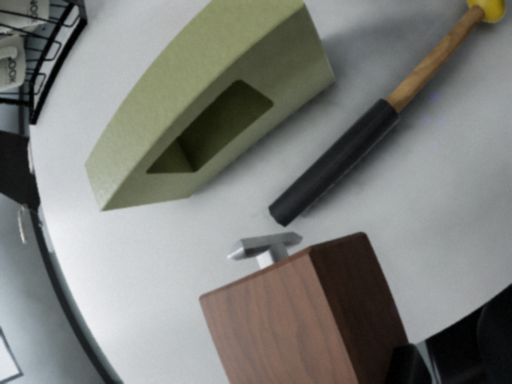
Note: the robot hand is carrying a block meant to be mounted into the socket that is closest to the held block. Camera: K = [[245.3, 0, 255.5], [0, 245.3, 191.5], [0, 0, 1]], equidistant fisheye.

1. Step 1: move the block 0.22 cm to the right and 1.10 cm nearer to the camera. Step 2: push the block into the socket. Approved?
Not yet. That move goes the wrong way. Swing the block's rear end 10° to the right and 12° further from the camera, pivoting on its leading end. Turn it 14° clockwise, as seen from its rear end. Move the block 0.22 cm to the right and 1.10 cm further from the camera. Then guide it straight in.
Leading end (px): (265, 237)
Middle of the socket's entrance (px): (211, 135)
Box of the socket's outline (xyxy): [143, 77, 276, 173]
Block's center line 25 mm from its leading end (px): (293, 310)
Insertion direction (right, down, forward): [-0.52, -0.84, 0.17]
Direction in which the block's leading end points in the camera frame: [-0.34, -0.86, 0.38]
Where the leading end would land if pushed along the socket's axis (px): (199, 127)
